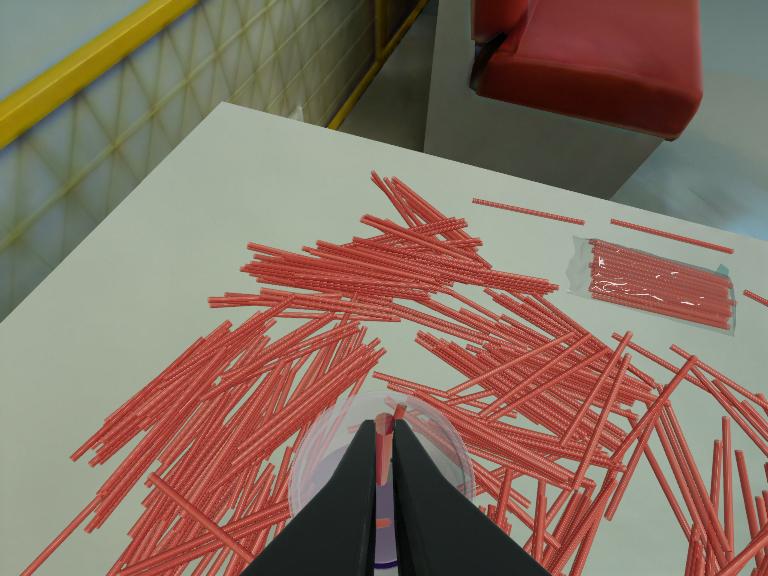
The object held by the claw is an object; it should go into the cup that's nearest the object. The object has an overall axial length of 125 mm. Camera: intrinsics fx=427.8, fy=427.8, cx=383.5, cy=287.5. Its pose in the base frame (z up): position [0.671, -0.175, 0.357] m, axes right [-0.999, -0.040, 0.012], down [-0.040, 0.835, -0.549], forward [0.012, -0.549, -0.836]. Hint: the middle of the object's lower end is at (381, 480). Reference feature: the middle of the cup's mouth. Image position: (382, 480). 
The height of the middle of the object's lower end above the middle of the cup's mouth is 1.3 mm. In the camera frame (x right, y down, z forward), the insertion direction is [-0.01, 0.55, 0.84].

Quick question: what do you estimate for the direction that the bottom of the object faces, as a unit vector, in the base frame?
[0.00, -0.06, -1.00]

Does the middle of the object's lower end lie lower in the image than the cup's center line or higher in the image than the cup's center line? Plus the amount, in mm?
0.2 mm lower

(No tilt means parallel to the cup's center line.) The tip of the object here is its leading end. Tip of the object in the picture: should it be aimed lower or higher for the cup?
lower

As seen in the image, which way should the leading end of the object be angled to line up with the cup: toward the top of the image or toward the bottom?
bottom

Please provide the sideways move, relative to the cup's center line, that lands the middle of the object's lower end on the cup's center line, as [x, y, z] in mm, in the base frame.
[-0.5, -0.2, 0.0]
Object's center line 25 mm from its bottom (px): (381, 473)
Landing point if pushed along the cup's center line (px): (381, 480)
